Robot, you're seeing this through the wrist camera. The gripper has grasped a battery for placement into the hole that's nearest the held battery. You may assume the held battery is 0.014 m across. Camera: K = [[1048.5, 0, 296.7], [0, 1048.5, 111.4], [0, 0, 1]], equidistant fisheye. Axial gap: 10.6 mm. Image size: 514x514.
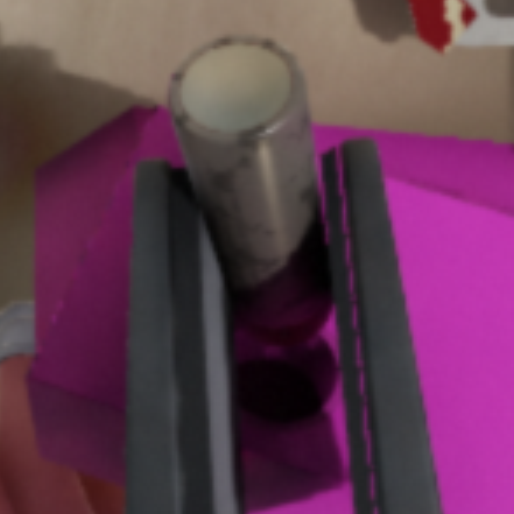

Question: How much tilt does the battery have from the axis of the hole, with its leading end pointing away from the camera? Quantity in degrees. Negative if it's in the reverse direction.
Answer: 7
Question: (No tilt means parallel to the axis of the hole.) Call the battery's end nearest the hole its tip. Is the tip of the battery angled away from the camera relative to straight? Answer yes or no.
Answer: yes
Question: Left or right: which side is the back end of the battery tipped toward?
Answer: Left
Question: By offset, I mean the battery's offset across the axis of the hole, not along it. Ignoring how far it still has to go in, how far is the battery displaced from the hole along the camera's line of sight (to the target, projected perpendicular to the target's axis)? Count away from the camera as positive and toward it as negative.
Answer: +4.3 mm
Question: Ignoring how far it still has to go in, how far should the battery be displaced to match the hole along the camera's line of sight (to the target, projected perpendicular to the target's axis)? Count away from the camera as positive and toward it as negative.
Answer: -4.3 mm
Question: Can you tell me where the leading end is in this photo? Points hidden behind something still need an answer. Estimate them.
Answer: (284, 305)
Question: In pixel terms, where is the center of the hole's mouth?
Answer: (279, 368)
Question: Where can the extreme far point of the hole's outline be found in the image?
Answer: (294, 319)
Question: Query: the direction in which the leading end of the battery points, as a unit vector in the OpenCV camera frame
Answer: [0.09, 0.59, 0.80]
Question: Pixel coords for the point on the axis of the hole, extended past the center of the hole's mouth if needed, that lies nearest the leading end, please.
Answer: (290, 335)
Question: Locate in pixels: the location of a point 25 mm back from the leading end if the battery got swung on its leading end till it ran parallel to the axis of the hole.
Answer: (313, 203)
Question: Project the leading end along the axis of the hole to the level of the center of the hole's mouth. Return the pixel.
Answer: (274, 340)
